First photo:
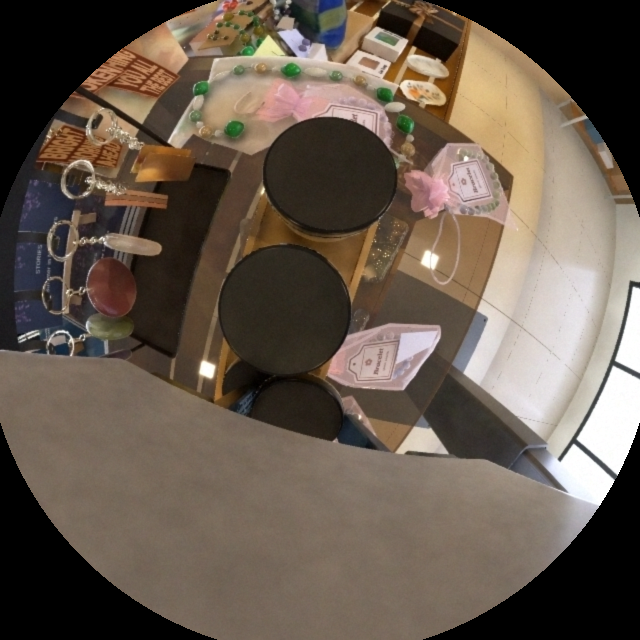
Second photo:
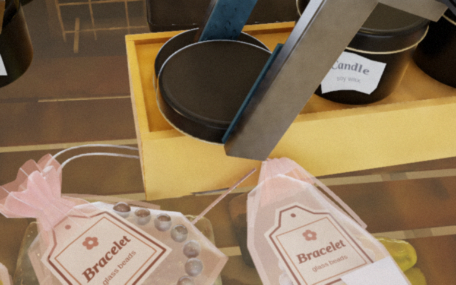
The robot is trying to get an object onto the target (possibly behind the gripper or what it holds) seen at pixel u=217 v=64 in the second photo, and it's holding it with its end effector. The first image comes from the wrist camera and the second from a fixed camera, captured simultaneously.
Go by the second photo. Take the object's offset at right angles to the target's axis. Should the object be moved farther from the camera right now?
Yes

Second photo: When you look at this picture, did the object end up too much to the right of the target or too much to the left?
right

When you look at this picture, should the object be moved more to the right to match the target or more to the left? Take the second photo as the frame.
left

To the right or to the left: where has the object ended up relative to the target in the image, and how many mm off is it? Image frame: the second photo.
To the right, 6 mm

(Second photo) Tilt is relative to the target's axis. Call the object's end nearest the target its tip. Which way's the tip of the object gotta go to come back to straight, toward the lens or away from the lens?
Away
